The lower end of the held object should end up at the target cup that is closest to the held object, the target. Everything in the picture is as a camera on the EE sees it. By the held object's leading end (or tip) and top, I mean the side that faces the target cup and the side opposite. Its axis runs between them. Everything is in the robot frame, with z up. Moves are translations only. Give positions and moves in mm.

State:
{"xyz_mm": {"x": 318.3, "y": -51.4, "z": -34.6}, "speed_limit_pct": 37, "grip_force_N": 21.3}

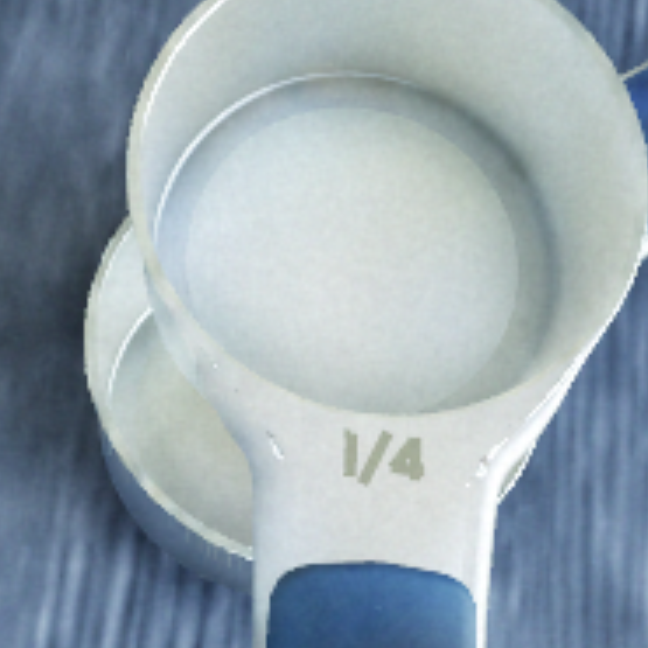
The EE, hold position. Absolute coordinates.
{"x": 318.3, "y": -51.4, "z": -34.6}
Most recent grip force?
21.3 N
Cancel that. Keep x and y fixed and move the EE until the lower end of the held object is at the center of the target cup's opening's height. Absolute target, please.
{"x": 318.3, "y": -51.4, "z": -49.1}
